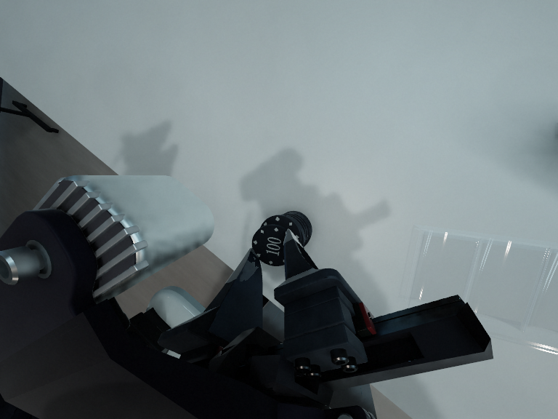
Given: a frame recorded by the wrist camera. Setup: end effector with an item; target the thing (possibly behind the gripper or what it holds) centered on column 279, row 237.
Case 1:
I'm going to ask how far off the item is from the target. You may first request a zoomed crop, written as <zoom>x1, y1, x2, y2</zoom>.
<zoom>220, 200, 320, 300</zoom>
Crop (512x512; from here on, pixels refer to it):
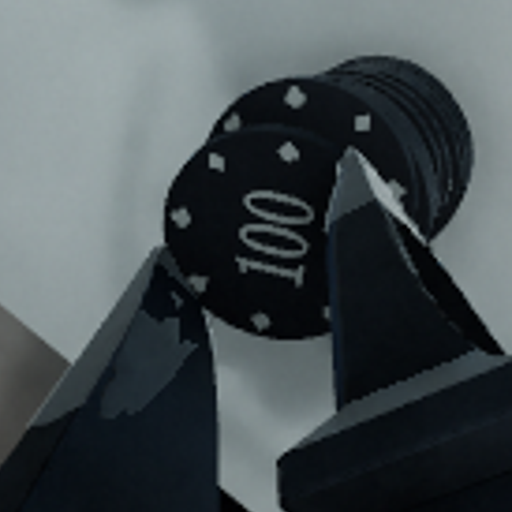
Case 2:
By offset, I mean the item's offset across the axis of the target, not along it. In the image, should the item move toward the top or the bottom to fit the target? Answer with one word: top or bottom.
top
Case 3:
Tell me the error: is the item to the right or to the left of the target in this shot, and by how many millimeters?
To the left, 2.7 millimeters
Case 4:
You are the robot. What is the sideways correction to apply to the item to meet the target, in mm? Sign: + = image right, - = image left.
+2.7 mm
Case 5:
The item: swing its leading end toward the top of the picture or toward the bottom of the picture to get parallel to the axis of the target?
down
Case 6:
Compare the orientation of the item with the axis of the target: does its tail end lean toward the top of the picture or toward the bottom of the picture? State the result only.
down
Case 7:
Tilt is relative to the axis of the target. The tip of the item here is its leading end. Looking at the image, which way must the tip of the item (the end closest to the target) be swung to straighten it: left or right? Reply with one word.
right
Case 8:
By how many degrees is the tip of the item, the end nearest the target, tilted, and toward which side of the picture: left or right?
7° to the left
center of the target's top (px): (303, 190)
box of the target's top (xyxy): [198, 79, 413, 298]
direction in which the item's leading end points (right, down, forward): [0.19, -0.31, 0.93]
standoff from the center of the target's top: 4.9 mm
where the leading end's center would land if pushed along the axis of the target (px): (288, 221)
